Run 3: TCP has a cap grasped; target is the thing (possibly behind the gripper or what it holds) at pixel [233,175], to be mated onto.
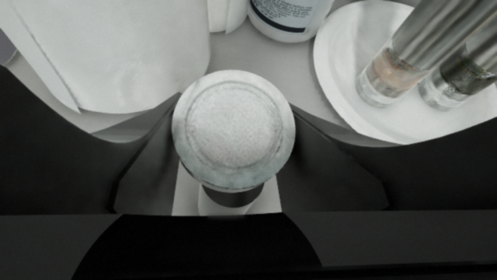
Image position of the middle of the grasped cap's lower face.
[231, 136]
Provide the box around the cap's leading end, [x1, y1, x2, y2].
[175, 85, 285, 192]
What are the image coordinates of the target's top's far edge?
[242, 146]
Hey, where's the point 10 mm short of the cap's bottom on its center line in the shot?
[234, 128]
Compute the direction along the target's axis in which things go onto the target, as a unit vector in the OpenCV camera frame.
[-0.17, 0.41, 0.90]
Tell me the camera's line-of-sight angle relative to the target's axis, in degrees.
19°
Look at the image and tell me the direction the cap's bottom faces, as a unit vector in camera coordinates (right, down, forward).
[-0.14, 0.25, 0.96]
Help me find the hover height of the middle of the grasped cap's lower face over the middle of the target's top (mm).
79.1 mm
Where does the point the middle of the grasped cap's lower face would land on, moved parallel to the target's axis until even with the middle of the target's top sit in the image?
[216, 192]
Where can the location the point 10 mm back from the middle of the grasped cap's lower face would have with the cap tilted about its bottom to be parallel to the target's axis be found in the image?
[235, 123]
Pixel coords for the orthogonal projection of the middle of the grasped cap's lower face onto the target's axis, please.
[257, 111]
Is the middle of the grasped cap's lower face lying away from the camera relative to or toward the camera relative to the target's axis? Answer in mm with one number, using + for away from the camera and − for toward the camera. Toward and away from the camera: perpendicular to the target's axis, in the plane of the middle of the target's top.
-13.5
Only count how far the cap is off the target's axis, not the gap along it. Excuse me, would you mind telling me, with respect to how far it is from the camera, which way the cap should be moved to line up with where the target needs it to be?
Farther from the camera
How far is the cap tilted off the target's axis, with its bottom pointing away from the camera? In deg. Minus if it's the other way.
10
